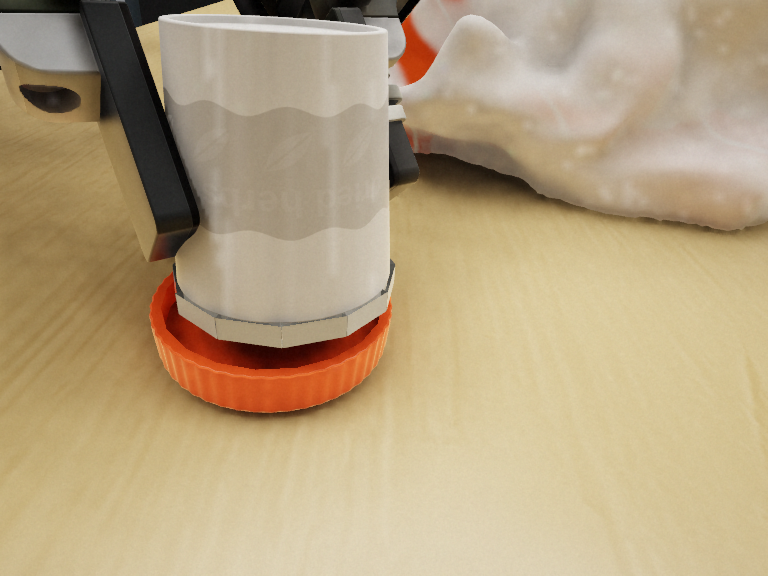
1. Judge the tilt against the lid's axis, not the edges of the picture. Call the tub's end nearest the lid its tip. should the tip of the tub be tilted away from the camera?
yes
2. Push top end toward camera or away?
toward
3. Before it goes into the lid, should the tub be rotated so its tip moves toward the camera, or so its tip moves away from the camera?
It should be rotated so its tip moves away from the camera.
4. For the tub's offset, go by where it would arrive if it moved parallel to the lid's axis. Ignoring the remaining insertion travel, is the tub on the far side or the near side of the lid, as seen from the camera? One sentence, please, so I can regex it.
It is on the near side.
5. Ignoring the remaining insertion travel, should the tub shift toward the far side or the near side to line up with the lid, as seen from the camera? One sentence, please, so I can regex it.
It should shift toward the far side.
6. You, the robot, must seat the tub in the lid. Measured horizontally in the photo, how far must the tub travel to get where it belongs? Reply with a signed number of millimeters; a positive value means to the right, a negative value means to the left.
-2 mm
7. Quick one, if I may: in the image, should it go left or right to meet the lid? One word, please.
left
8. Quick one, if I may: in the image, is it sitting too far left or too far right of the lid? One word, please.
right
